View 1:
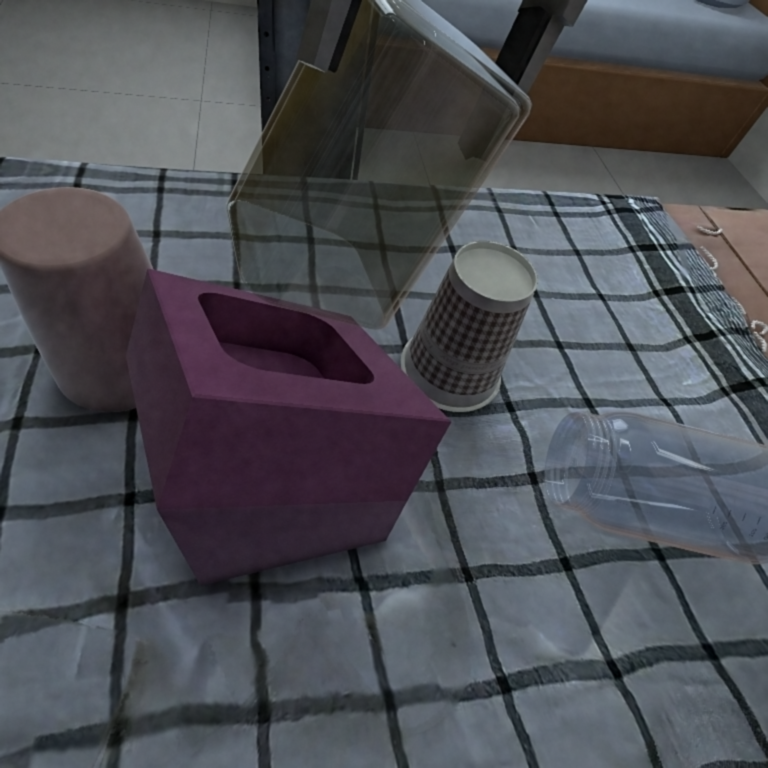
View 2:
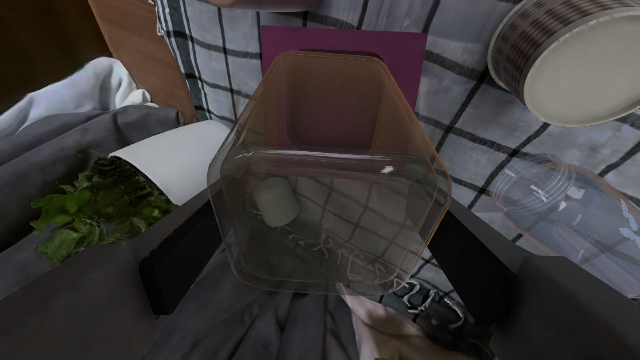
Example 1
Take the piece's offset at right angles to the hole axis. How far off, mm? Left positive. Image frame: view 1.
2.1 mm

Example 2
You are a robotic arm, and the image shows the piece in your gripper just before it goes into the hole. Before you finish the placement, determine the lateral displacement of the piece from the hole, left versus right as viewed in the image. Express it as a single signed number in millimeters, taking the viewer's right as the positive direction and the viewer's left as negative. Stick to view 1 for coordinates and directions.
-2.1 mm

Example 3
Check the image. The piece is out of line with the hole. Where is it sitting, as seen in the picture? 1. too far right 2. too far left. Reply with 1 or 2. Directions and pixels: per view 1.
2

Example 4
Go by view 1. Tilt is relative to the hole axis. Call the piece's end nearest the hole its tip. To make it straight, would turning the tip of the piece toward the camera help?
Yes

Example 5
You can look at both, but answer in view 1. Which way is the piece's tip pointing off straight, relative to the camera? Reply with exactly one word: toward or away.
away

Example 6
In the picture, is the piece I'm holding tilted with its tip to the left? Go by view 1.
Yes

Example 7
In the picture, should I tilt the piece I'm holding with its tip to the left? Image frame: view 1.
No

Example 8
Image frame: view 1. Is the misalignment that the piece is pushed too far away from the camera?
No

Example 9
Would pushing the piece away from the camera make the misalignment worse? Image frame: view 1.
No
